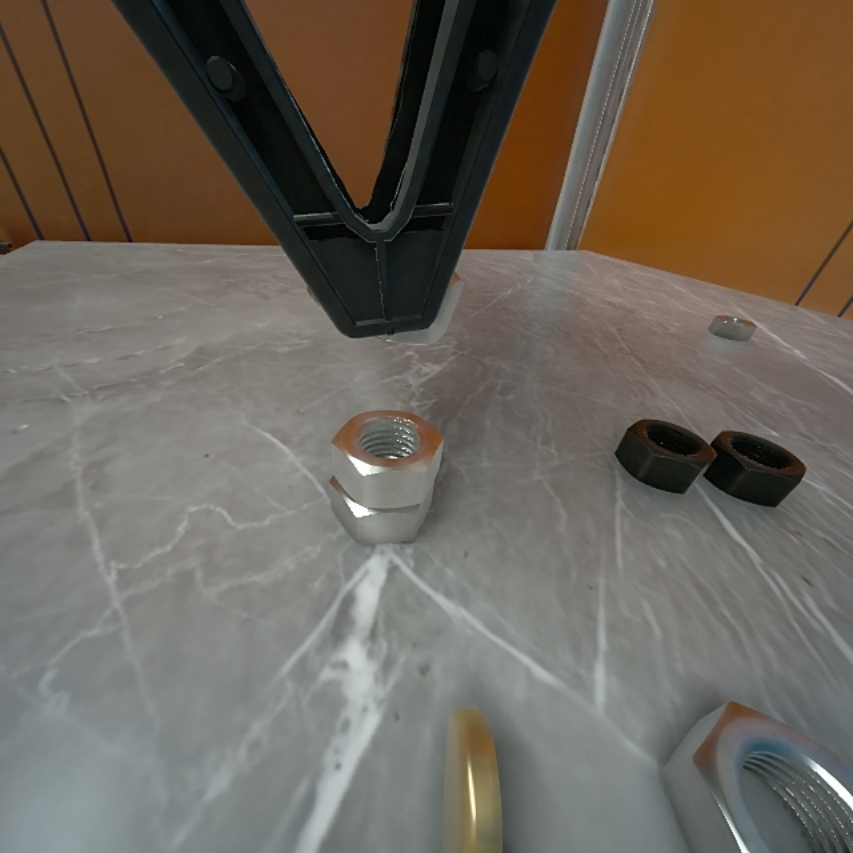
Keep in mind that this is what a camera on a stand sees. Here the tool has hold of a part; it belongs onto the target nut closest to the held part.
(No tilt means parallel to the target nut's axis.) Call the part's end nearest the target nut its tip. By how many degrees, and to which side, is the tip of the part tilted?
14° to the left

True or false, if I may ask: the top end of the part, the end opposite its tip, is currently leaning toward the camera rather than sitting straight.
False

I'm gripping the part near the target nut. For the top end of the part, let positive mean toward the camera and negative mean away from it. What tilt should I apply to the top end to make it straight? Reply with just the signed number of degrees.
2

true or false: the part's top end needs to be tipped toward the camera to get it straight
true

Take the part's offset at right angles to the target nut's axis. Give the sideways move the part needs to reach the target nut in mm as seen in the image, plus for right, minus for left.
+3 mm

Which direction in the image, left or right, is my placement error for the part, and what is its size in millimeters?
Left, 3 mm

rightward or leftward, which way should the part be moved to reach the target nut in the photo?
rightward
